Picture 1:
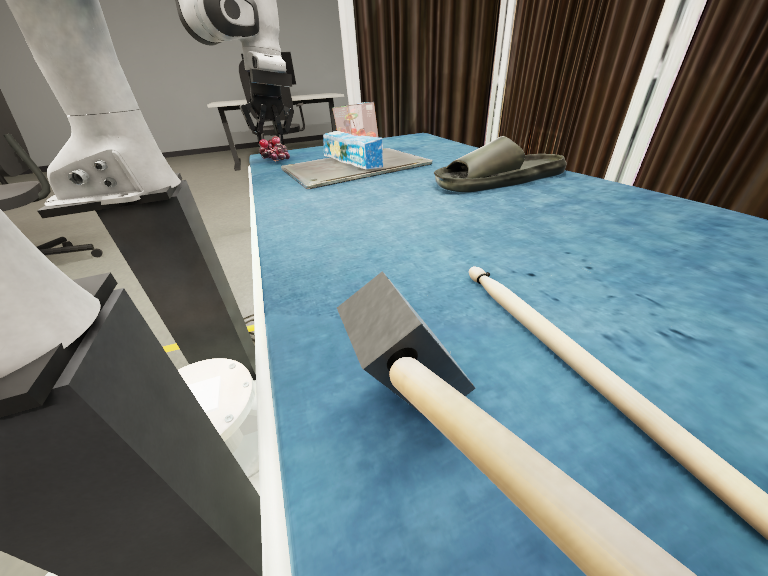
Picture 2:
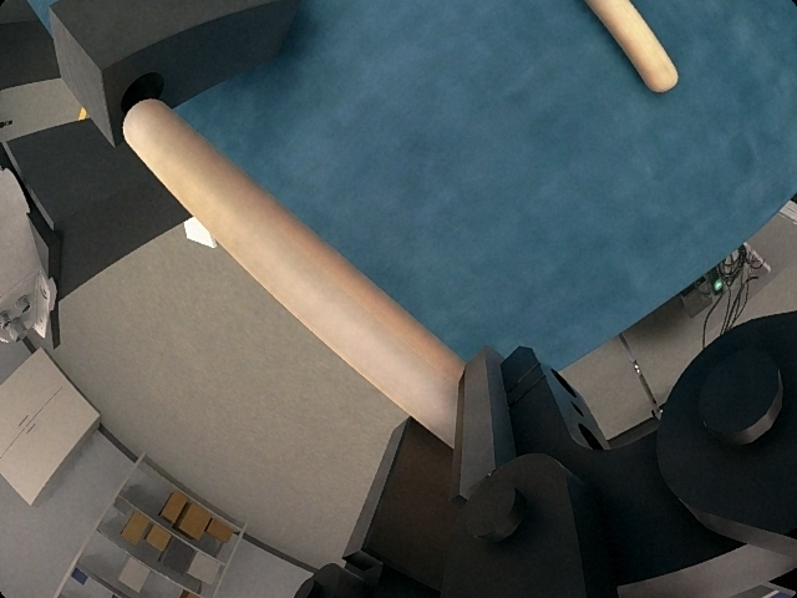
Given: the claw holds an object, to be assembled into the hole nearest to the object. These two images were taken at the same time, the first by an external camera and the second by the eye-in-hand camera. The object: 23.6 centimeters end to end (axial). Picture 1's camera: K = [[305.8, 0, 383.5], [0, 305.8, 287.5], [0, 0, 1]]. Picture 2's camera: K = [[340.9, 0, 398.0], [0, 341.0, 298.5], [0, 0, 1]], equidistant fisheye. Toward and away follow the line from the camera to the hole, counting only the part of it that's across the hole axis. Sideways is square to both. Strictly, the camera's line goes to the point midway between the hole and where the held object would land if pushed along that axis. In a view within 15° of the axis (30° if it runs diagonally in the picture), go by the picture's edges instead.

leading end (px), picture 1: x=399, y=368
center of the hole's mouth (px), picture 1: x=402, y=360
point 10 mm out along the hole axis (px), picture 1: x=411, y=376
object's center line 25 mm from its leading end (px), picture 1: x=435, y=401
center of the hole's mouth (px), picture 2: x=142, y=94
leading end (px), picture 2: x=140, y=117
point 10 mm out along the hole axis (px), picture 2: x=159, y=112
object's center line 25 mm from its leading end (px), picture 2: x=179, y=158
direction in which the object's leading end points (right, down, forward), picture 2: [-0.75, -0.66, 0.01]
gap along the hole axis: 6 mm
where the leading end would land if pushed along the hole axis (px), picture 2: x=131, y=106
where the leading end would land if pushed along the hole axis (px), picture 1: x=394, y=359
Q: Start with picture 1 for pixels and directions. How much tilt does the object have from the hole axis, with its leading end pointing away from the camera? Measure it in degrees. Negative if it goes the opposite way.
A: +8
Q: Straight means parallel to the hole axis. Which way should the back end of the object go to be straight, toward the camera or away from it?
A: Away from the camera, by 8°.
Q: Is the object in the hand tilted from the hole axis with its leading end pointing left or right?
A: left
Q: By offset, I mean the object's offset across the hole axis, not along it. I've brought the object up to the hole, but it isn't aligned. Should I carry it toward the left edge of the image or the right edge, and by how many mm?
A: The right edge, 3 mm
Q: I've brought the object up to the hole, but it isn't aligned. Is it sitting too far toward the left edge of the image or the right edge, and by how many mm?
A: The left edge, 3 mm
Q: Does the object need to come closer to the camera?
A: No.
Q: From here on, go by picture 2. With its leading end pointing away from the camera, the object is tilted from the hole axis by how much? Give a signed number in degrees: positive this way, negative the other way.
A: +16
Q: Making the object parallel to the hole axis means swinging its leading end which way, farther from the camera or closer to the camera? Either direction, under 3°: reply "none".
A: closer
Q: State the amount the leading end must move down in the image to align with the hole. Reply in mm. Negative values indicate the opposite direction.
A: -5
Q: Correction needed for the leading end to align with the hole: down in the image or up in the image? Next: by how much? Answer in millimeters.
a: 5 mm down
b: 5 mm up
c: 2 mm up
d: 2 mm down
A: b
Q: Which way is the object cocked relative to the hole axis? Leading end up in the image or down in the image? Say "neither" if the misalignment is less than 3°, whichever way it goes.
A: neither
